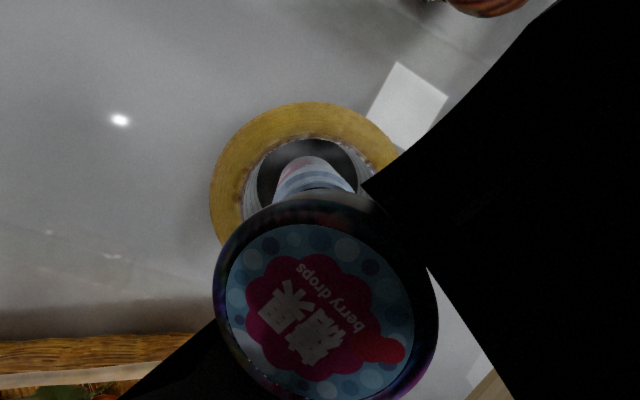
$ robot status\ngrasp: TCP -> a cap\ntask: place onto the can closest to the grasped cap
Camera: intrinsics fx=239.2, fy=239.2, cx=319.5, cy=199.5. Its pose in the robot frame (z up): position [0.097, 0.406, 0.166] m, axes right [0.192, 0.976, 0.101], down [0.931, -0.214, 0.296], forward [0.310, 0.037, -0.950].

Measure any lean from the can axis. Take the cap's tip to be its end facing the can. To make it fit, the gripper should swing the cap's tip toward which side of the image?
Left
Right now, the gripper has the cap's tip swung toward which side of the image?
Right
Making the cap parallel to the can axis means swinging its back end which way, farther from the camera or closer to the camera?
Farther
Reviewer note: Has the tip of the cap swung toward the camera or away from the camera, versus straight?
The tip has swung 11.1° away from the camera.
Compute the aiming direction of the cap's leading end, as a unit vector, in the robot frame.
[0.18, 0.31, -0.93]
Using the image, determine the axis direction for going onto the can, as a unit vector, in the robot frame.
[0.00, 0.00, -1.00]
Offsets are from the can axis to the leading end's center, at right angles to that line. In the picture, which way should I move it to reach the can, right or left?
right
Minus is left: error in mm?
-0.7 mm
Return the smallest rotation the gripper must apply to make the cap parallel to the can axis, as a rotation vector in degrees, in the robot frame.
[-18, 11, 0]
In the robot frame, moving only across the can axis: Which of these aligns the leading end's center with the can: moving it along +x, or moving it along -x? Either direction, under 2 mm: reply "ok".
+x
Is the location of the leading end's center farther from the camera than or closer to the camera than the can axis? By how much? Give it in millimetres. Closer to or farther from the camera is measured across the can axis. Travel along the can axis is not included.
2.9 mm closer
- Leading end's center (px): [328, 277]
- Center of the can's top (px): [318, 226]
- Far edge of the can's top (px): [327, 265]
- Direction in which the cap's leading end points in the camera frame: [0.24, -0.17, 0.95]
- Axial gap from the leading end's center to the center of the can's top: 40.8 mm
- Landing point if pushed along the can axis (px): [315, 220]
